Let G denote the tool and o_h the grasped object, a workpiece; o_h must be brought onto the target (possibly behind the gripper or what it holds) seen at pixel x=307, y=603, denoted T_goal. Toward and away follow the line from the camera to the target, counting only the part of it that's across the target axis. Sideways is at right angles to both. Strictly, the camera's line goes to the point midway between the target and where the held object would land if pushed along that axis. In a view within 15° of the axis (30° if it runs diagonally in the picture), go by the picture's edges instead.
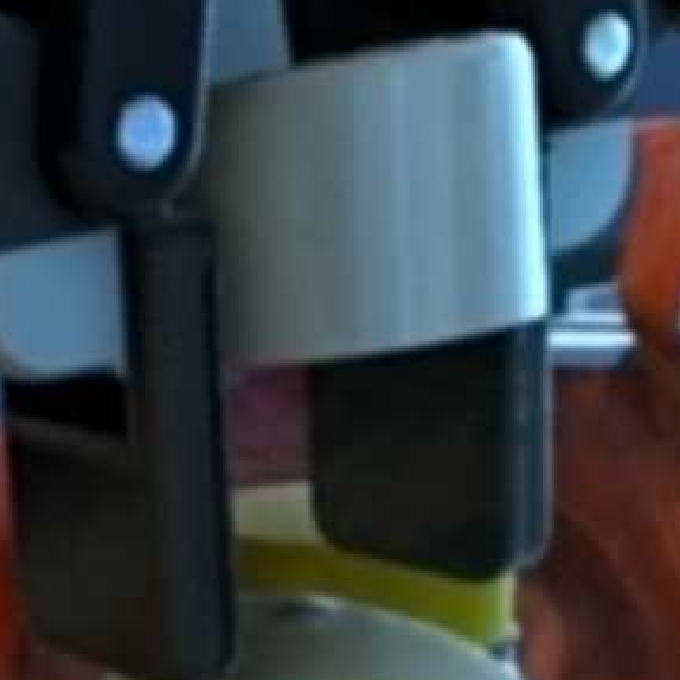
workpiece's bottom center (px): x=264, y=338
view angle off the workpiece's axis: 84 deg
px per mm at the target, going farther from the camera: 2.9
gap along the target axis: 23.8 mm
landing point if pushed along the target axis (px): x=262, y=604
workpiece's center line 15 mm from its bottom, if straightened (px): x=265, y=160
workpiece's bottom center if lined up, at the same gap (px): x=310, y=336

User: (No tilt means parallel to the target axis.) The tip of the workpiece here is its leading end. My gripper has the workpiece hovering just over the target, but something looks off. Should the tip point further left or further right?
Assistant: Further left.

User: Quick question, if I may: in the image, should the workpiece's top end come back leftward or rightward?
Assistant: It should come back 5° rightward.
